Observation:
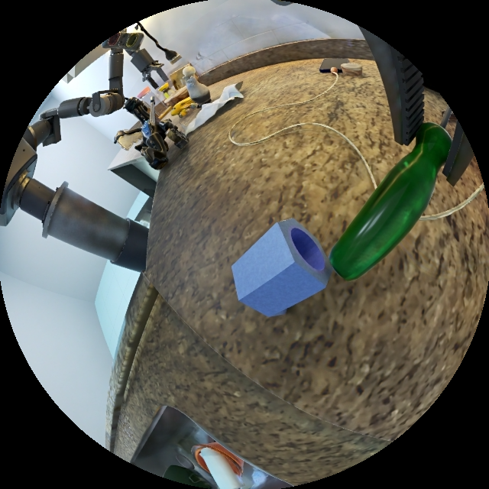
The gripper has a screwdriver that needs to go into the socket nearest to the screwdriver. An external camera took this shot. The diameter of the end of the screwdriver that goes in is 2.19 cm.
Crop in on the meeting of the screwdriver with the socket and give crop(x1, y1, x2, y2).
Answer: crop(240, 130, 480, 370)
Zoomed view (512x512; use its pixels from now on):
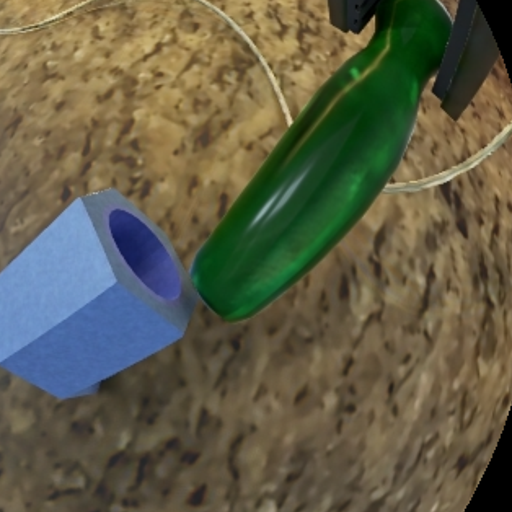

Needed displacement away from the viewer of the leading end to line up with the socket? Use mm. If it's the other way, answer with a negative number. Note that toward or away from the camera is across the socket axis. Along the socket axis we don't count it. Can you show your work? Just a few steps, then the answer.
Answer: Leading end at (208, 300), socket at (147, 252)
Gap along the axis ≈ 4.7 mm
Pushed straight in, it lands at (191, 311)
Its miss has a component of 5.1 px away from the viewer
Scale that way ≈ 1.6 px/mm
Offset = 5.1 / 1.6 = 3.2 mm
Answer: -3.2

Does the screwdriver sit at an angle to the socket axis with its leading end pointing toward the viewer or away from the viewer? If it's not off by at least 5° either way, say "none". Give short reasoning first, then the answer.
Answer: If it were straight, the screwdriver would be seen about 73° from end-on
It's seen about 75° from end-on
Its tail end leans 75 - 73 = 2° away from the viewer, so its leading end points toward the viewer
Answer: none

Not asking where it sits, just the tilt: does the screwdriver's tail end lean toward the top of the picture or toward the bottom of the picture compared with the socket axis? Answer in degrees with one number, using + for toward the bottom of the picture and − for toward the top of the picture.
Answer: -9
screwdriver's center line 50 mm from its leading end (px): (358, 127)
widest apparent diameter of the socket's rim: 109 px
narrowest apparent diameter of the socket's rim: 40 px
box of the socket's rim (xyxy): [108, 209, 180, 300]
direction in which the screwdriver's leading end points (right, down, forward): [-0.51, 0.70, 0.50]
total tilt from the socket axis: 10°
